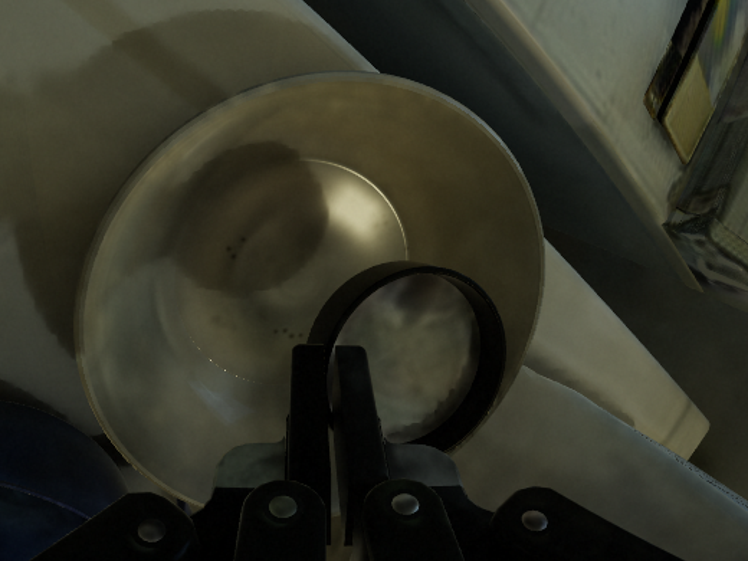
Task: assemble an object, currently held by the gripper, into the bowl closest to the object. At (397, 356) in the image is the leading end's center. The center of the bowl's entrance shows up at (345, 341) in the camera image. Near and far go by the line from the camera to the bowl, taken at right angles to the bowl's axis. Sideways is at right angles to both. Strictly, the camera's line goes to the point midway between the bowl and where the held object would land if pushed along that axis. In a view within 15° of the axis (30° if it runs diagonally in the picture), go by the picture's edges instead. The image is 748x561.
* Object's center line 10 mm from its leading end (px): (416, 368)
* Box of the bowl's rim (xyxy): [85, 84, 540, 517]
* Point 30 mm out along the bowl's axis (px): (394, 402)
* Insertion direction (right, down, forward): [-0.43, -0.23, 0.87]
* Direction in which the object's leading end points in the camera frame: [-0.44, -0.01, 0.90]

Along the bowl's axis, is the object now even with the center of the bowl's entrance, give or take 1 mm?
No
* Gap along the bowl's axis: 14 mm
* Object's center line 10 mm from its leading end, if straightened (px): (416, 376)
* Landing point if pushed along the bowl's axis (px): (374, 332)

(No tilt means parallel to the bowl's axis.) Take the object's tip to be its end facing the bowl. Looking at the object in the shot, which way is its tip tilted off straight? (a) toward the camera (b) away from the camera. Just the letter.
b

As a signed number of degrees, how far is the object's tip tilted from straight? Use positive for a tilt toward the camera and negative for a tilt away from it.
-10°

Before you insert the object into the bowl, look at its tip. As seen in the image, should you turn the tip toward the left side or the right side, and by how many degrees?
The right side, 8 degrees

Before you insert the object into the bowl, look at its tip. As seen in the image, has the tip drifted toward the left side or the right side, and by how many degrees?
The left side, 8 degrees
